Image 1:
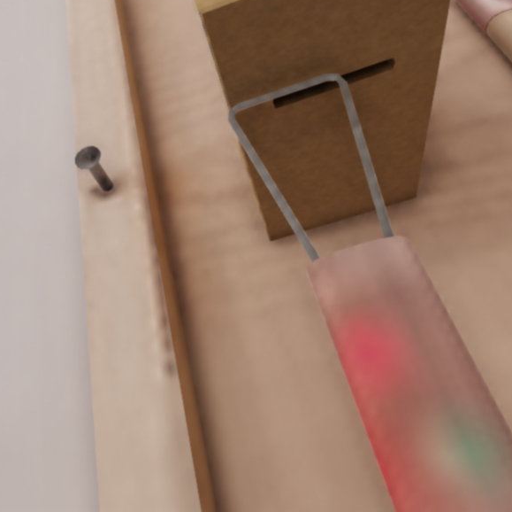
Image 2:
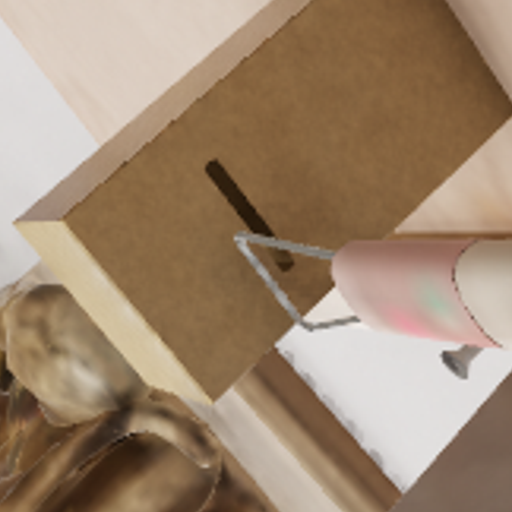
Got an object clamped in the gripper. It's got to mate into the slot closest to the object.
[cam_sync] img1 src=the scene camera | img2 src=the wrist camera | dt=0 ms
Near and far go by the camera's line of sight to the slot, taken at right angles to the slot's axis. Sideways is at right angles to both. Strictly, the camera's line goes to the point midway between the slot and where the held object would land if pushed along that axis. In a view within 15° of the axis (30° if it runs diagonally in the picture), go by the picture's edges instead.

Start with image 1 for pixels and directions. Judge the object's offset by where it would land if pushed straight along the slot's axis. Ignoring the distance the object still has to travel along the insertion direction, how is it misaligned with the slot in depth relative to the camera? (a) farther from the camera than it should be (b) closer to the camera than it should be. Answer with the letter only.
b

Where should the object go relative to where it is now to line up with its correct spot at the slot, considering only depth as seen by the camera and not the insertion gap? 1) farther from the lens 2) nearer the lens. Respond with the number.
1

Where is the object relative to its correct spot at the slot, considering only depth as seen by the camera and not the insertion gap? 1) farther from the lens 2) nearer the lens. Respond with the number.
2

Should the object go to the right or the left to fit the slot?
It should go to the right.

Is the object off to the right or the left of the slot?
It's off to the left.

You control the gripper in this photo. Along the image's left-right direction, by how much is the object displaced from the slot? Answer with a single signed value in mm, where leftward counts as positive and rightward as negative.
+8.8 mm
